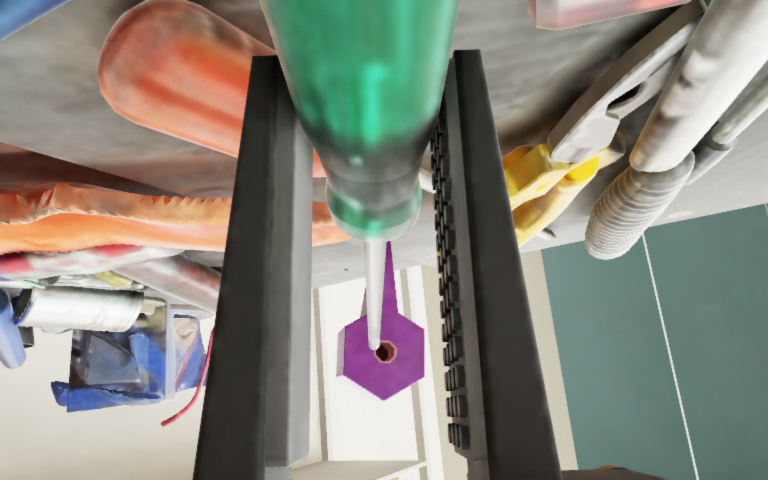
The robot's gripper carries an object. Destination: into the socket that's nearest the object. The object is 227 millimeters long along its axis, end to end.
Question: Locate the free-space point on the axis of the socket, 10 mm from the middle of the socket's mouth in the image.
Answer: x=389, y=350
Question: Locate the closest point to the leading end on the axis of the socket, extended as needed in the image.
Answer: x=390, y=349
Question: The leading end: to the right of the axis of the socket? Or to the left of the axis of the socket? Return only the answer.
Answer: left
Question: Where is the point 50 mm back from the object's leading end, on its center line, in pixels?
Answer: x=371, y=313
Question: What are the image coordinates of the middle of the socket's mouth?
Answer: x=385, y=351
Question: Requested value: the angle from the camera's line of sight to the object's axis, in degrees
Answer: 14°
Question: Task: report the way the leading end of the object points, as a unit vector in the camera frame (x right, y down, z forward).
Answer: [0.00, 0.43, 0.90]
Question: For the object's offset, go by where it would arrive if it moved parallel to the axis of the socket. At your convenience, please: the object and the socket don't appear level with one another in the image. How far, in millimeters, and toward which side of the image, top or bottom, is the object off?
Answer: Toward the top, 1.9 mm
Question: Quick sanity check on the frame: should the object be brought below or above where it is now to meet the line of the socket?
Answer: Below
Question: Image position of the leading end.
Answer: x=374, y=345
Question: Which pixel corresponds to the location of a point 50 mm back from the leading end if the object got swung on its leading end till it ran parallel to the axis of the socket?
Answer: x=397, y=334
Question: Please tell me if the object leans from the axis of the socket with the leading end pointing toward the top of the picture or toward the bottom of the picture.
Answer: down
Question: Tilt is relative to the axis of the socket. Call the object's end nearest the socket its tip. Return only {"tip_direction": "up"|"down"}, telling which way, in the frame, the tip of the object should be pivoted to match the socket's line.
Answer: {"tip_direction": "up"}
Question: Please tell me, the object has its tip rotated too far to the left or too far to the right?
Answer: Too far to the right.
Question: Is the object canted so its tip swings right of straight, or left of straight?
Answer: Right
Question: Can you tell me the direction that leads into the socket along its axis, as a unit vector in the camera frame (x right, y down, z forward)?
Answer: [-0.19, 0.27, 0.94]
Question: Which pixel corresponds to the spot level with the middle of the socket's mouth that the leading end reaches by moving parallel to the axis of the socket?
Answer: x=369, y=347
